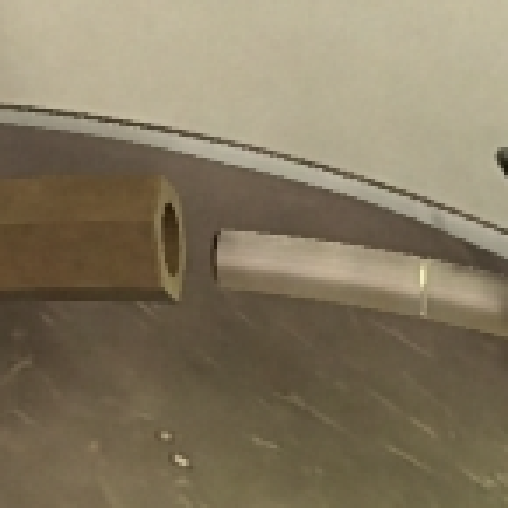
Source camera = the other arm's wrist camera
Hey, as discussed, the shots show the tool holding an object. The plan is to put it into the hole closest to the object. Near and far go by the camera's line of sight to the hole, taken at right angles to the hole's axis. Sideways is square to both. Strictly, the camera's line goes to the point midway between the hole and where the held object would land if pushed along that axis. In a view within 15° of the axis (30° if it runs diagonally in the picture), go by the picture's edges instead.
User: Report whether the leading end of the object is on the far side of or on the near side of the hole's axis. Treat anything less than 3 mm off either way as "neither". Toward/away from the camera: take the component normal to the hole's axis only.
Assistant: far side
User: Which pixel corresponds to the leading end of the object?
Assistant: x=215, y=258
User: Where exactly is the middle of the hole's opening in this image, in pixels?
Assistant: x=171, y=239
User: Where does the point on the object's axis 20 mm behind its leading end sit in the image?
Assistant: x=379, y=279
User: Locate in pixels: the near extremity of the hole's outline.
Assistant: x=162, y=239
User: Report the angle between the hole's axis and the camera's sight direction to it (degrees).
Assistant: 78
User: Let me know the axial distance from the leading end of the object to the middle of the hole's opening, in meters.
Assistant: 0.0042
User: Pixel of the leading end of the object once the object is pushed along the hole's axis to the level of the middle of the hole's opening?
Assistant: x=182, y=256
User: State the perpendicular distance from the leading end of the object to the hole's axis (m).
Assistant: 0.0063
